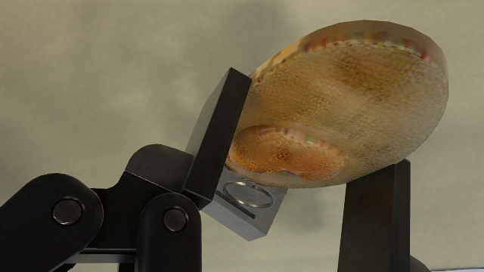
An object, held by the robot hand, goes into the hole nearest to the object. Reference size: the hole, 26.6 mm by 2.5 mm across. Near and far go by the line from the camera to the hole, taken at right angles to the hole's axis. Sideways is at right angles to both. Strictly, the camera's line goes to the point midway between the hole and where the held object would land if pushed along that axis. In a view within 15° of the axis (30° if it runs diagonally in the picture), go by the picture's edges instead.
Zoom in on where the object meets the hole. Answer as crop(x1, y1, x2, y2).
crop(140, 72, 340, 272)
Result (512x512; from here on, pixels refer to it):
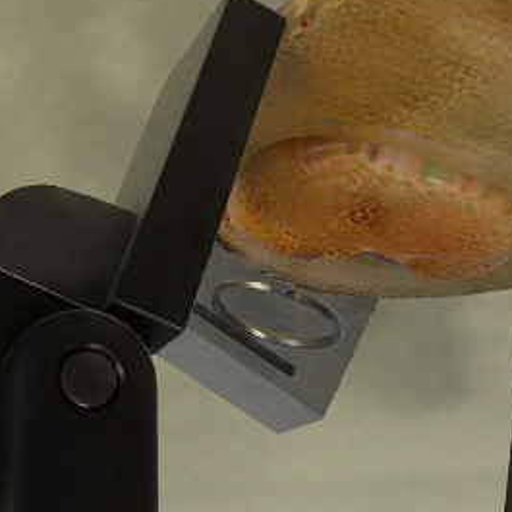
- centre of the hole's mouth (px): [243, 339]
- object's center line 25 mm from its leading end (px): [302, 297]
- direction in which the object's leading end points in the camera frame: [-0.36, 0.40, 0.84]
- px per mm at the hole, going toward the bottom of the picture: 4.8
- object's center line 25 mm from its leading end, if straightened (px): [302, 300]
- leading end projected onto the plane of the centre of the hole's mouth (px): [229, 346]
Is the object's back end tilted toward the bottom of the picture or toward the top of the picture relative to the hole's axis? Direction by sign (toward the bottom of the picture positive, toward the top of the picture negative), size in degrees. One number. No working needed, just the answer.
-1
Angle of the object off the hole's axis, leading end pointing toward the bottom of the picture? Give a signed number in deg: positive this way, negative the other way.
1
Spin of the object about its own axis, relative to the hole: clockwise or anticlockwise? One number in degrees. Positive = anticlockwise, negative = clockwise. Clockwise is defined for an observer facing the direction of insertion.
11
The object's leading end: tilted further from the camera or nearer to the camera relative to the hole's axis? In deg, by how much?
nearer, 1°
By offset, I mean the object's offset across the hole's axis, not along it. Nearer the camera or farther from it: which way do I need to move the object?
Farther from it.
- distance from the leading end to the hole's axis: 3.5 mm
